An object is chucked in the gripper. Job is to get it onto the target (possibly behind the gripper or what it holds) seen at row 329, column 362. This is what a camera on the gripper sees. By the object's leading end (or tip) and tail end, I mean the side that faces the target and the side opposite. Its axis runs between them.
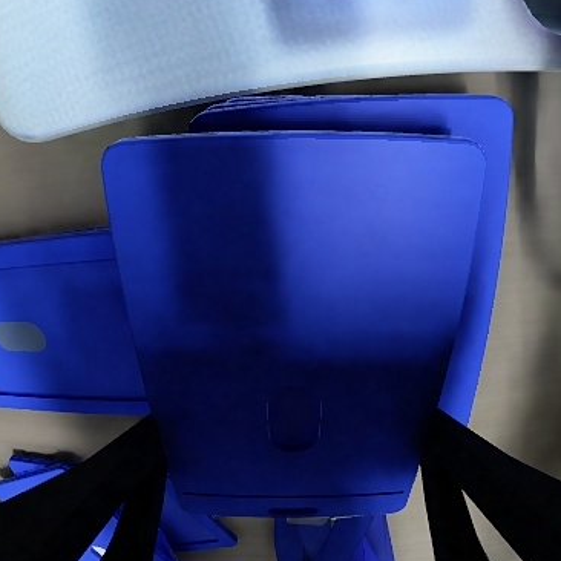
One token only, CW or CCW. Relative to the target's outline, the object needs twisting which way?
CCW
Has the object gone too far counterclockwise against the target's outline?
No
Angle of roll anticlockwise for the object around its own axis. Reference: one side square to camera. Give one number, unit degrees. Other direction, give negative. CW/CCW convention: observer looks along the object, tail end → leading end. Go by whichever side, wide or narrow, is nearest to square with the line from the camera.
-1
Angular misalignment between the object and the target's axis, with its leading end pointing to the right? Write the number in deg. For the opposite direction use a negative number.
-1
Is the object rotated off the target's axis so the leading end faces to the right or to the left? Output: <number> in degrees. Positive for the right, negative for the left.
-1
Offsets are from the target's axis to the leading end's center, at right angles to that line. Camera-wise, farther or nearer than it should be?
Farther
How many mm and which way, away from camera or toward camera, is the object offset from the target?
2.4 mm away from the camera.
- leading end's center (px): (294,377)
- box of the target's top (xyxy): [180, 95, 516, 469]
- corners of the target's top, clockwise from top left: (180,114), (516,95), (462,451), (253,469)
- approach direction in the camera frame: [0.03, -0.48, 0.88]
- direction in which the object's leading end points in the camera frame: [0.01, -0.47, 0.88]
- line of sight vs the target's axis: 37°
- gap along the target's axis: 1.27 cm
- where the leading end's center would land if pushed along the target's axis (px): (294,343)
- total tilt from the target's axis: 1°
